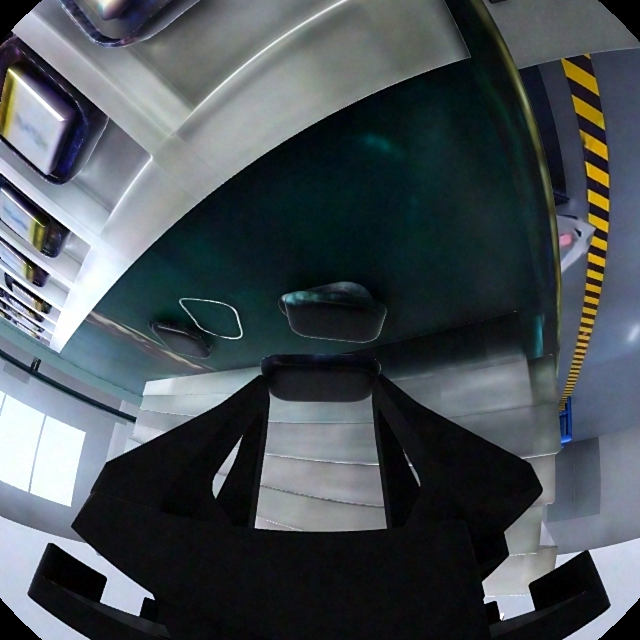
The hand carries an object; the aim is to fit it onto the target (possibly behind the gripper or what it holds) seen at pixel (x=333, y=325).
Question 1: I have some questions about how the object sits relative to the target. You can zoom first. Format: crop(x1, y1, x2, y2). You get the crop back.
crop(210, 220, 430, 440)
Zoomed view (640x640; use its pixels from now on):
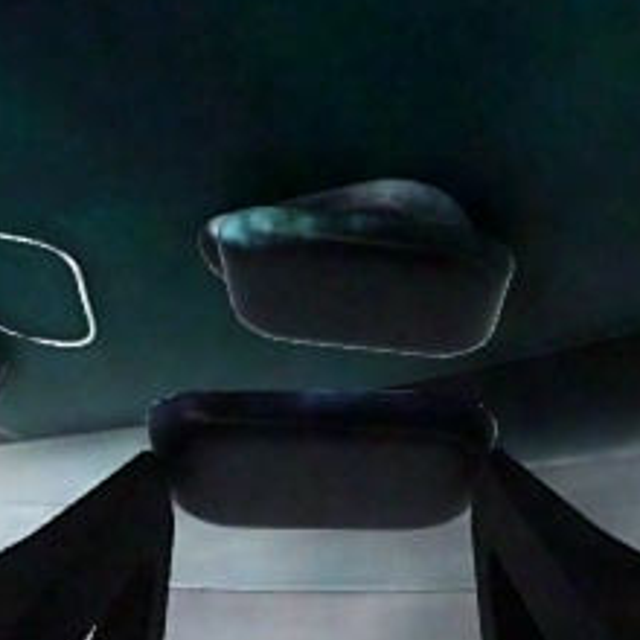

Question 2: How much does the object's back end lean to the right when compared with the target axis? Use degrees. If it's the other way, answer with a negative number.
6

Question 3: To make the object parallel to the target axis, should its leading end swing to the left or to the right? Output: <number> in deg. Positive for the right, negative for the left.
6

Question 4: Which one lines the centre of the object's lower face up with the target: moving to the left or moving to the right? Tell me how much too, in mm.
2.7 mm right

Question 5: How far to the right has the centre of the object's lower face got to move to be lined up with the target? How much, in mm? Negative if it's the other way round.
2.7

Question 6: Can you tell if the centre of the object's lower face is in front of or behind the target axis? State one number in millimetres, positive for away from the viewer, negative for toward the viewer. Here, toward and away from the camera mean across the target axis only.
-6.2

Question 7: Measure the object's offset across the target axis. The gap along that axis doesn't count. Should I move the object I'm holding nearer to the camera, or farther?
I should move it farther.

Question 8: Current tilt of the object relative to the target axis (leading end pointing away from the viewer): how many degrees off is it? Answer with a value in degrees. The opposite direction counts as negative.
8

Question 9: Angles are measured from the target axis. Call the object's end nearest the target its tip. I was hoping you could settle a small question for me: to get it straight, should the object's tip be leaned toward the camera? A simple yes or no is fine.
Yes

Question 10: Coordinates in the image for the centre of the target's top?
(360, 305)

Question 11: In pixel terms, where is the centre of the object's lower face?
(321, 462)

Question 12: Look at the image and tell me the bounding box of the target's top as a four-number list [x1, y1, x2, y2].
[216, 231, 510, 366]

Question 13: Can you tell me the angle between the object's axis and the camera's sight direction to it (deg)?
63

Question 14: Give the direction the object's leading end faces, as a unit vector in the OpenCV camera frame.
[0.03, -0.78, 0.62]

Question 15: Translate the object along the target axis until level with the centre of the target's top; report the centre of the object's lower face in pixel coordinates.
(346, 284)
